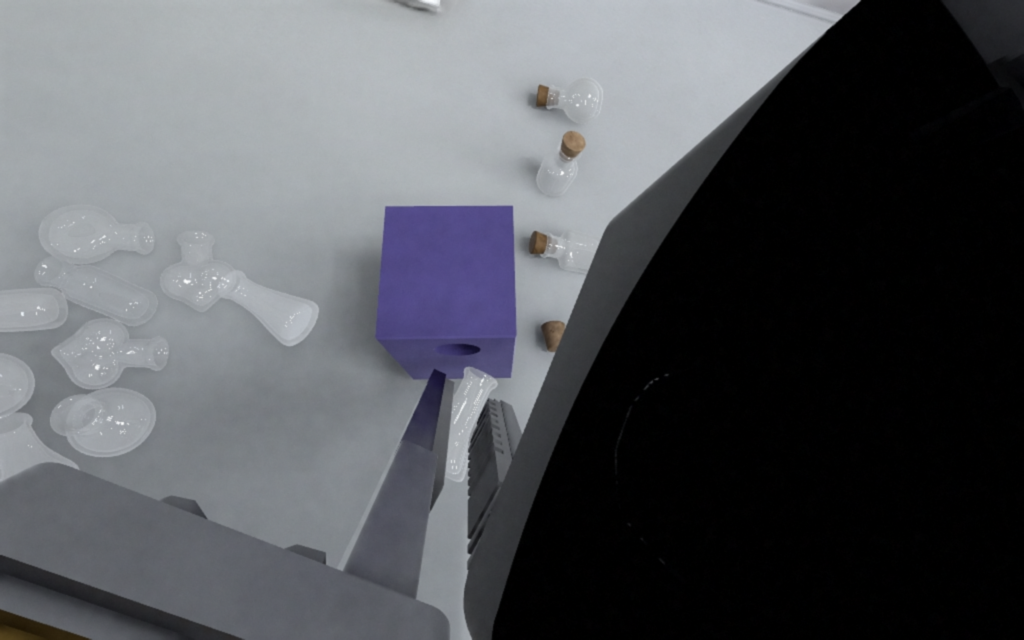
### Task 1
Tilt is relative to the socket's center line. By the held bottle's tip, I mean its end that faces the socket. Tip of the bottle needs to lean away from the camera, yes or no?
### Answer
No
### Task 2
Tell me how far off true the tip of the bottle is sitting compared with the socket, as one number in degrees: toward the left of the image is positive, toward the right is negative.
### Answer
-26°
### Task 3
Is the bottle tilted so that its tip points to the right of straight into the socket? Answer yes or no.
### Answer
yes
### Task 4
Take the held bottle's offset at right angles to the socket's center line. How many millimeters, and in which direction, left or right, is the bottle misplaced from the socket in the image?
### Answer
6.7 mm, right
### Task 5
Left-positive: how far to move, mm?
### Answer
6.7 mm
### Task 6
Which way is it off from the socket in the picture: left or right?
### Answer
Right
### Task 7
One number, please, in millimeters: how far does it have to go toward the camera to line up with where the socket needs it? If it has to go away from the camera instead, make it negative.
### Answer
+9.9 mm
